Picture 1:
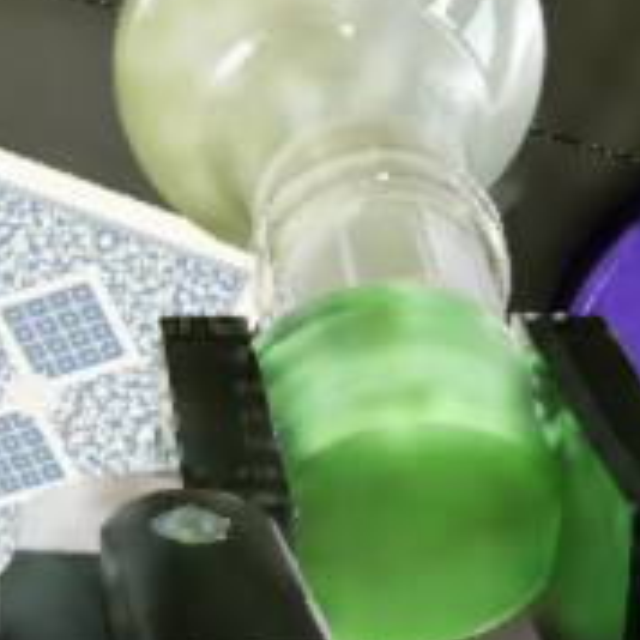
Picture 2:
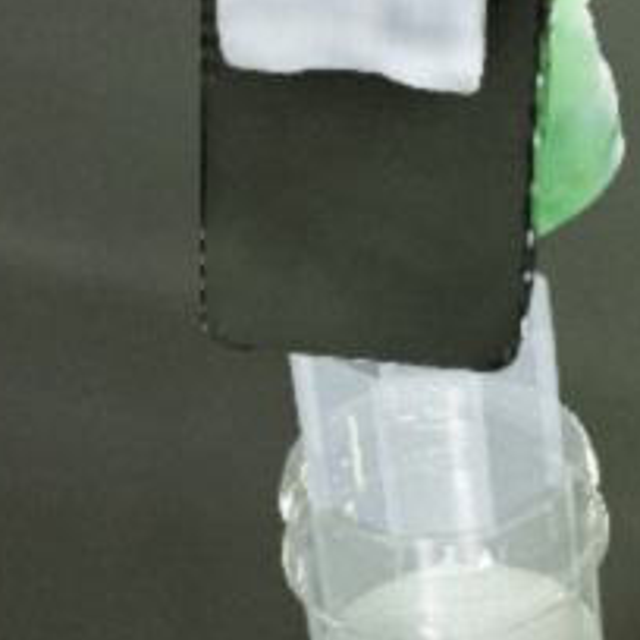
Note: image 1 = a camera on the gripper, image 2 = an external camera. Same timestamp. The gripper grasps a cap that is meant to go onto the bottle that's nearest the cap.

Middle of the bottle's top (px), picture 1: [401, 369]
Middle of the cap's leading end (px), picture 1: [376, 398]
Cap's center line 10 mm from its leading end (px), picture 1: [393, 479]
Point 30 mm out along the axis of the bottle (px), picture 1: [452, 578]
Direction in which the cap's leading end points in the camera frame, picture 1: [0.00, -0.61, 0.79]
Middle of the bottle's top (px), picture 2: [420, 315]
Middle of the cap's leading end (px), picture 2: [454, 177]
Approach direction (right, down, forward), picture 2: [0.01, 0.82, 0.57]
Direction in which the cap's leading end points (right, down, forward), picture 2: [0.15, 0.80, 0.58]
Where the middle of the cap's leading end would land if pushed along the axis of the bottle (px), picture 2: [466, 289]
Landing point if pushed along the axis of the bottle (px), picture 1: [363, 341]
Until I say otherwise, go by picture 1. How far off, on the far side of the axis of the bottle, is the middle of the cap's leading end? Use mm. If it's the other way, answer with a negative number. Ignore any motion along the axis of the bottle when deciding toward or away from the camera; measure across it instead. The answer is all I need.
-4
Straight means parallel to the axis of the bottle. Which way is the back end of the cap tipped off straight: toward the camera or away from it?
The back end is tipped away from the camera.
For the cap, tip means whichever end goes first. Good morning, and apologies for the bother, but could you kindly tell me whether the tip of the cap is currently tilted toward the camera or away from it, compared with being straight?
Toward
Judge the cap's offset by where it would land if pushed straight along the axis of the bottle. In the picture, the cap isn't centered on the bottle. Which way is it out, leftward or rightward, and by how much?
Leftward, 3 mm
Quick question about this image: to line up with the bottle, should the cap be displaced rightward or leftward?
It should be displaced rightward.
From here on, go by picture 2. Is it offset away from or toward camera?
Away
